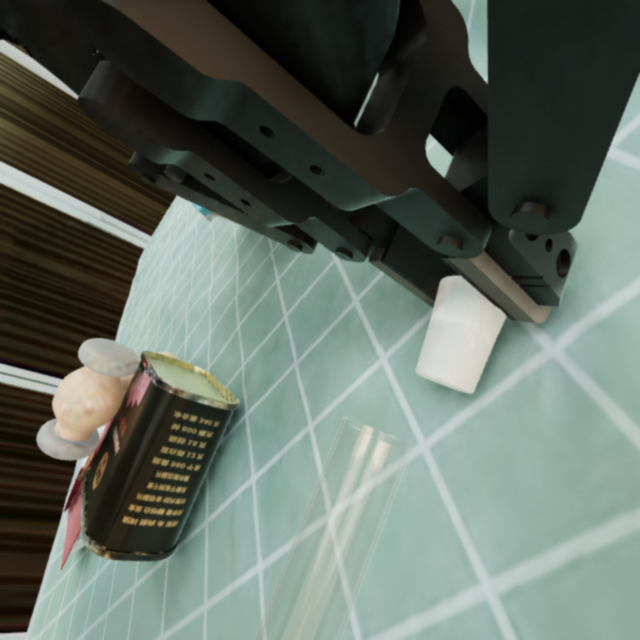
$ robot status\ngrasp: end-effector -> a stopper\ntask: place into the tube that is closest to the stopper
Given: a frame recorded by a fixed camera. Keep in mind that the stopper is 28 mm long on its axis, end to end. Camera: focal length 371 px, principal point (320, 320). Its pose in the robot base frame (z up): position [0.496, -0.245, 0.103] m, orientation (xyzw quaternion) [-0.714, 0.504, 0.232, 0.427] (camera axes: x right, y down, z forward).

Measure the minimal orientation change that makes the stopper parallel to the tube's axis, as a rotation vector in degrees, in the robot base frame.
[0, 1, -1]
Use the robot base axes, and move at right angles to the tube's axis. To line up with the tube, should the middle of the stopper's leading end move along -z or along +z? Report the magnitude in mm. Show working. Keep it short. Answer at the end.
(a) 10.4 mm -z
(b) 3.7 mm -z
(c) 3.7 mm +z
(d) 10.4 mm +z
Move right ≈ -11.4 mm, along [0.00, -0.76, -0.65]
Move farther from the camera ≈ -4.0 mm, along [0.00, 0.65, -0.76]
z: -11.4 × -0.65 + -4.0 × -0.76 = 10.4 mm
Answer: d
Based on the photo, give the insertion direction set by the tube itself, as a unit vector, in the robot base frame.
[-1.00, 0.00, 0.00]
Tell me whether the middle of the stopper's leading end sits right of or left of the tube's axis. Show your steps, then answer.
Leading end at (443, 383), tube at (377, 431)
Gap along the axis ≈ 18.7 mm
Pushed straight in, it lands at (418, 448)
Its miss has a component of 44.6 px right
Scale that way ≈ 3.92 px/mm
Offset = 44.6 / 3.92 = 11.4 mm
Answer: Right
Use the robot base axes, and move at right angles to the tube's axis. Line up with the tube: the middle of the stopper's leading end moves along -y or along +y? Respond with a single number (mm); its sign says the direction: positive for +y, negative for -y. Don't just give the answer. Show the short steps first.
Move right ≈ -11.4 mm, along [0.00, -0.76, -0.65]
Move farther from the camera ≈ -4.0 mm, along [0.00, 0.65, -0.76]
y: -11.4 × -0.76 + -4.0 × 0.65 = 6.1 mm
Answer: +6.1
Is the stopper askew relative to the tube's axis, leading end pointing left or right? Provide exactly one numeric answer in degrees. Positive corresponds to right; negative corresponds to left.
+1
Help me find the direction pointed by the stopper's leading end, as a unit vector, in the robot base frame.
[-1.00, -0.01, -0.01]
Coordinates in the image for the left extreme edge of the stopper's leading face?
(414, 372)
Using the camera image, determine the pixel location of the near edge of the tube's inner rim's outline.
(373, 434)
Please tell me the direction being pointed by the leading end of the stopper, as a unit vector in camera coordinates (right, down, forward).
[-0.37, 0.92, -0.10]
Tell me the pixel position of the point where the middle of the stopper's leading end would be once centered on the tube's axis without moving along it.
(402, 366)
